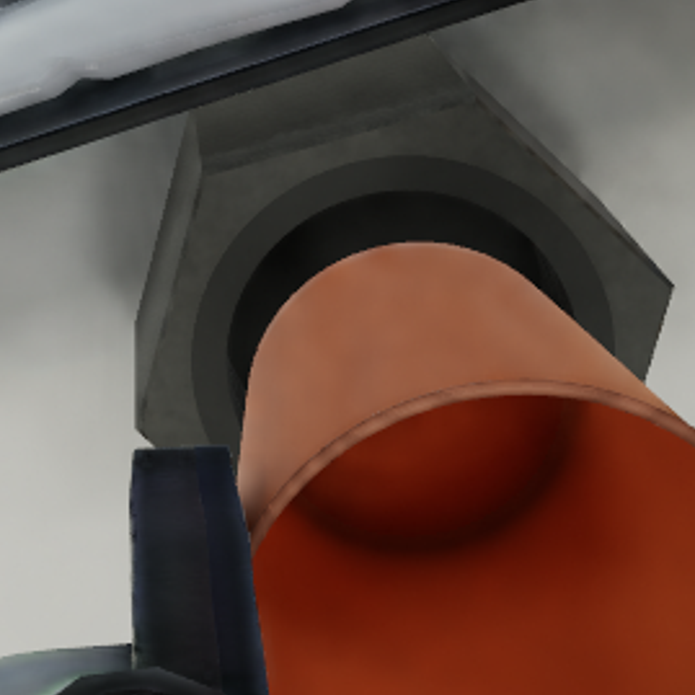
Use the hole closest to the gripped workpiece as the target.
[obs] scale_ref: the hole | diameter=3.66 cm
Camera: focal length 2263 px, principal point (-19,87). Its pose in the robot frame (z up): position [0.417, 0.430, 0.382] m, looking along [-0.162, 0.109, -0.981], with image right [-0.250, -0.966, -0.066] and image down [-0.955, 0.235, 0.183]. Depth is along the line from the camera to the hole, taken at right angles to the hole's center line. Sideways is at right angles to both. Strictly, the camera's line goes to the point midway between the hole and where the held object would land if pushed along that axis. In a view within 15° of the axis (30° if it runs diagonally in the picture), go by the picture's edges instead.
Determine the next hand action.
Tilt the gripped workpiece's back end 2.4° nearer to the camera, pivoting on its leading end. Move the gripped workpiece 6.9 mm further from the camera. Then push it straight in.
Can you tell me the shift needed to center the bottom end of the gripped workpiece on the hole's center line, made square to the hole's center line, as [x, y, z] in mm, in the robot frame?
[-6.8, -1.2, 0.0]
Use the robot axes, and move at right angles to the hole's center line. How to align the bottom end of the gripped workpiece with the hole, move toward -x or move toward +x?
-x
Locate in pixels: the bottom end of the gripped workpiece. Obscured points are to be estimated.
(411,396)
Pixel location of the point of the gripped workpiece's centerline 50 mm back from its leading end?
(514,651)
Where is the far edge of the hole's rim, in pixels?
(461,516)
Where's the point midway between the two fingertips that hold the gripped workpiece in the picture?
(476,562)
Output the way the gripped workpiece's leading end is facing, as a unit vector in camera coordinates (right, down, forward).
[0.04, -0.22, 0.97]
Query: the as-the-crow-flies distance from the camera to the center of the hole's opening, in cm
24.2 cm
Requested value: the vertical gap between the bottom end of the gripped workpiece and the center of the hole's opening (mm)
31.2 mm
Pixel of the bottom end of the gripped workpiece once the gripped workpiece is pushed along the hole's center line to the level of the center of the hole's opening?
(375,301)
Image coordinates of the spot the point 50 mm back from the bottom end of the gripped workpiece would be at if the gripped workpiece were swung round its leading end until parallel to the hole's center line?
(499,626)
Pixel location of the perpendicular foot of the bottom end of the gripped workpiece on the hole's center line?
(441,463)
